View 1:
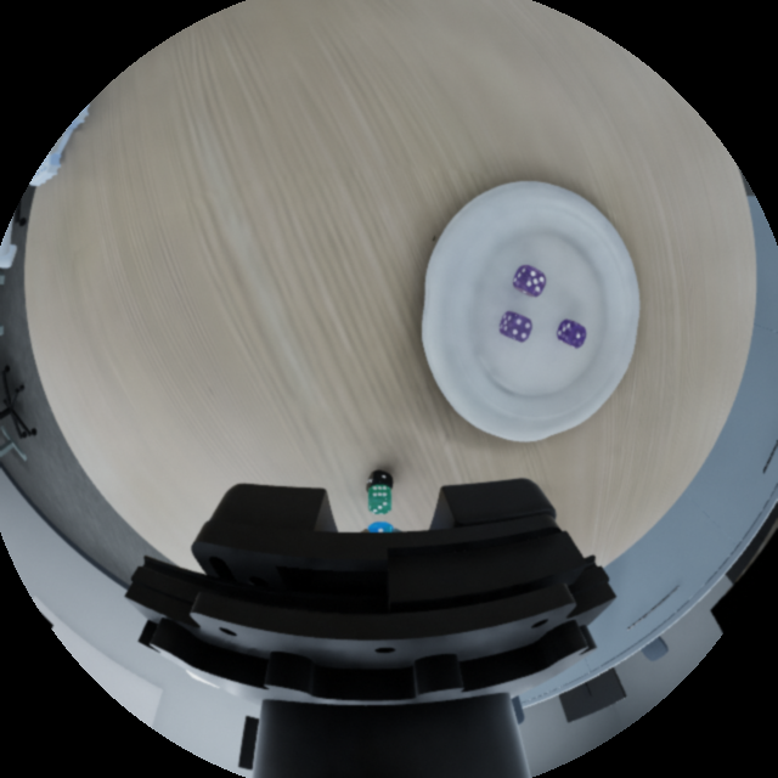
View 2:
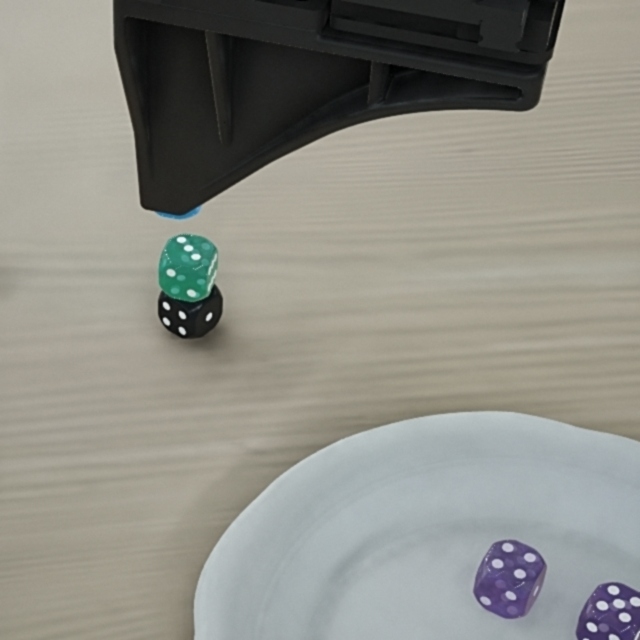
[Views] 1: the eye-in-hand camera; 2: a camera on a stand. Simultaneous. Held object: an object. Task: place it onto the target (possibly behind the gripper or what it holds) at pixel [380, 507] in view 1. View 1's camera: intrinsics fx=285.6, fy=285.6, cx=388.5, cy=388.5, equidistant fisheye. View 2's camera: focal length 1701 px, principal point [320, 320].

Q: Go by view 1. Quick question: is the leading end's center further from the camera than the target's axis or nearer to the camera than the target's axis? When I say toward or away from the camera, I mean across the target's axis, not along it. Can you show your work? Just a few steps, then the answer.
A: View 1: leading end at [380, 528], target at [380, 507]
View 2: leading end at [177, 204], target at [188, 248]
Let g be the gap along the axis, d the offset away from view 1's camera, and s the offset to the right in view 1
s ≈ -0.1 mm
In view 1 it looks 12.6 mm out along the axis: 0.7 g + 0.71 d = 12.6
In view 2 it looks -3.2 mm across the axis (right is positive): -0.96 d - 0.27 s = -3.2
Solving: g = 14.6 mm, d = 3.4 mm
So: further
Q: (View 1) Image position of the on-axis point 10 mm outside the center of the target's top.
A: [380, 519]
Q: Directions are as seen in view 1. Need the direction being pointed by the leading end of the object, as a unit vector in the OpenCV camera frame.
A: [-0.04, -0.37, 0.93]
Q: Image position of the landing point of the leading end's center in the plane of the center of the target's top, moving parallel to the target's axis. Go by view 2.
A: [177, 245]
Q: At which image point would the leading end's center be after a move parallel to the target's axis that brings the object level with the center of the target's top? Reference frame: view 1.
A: [379, 511]
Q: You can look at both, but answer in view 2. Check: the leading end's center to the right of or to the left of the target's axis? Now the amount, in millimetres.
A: left, 3.2 mm
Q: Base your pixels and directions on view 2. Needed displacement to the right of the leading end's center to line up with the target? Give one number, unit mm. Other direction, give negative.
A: 3.2
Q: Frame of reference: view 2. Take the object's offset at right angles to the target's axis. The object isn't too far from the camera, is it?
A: Yes, it is.
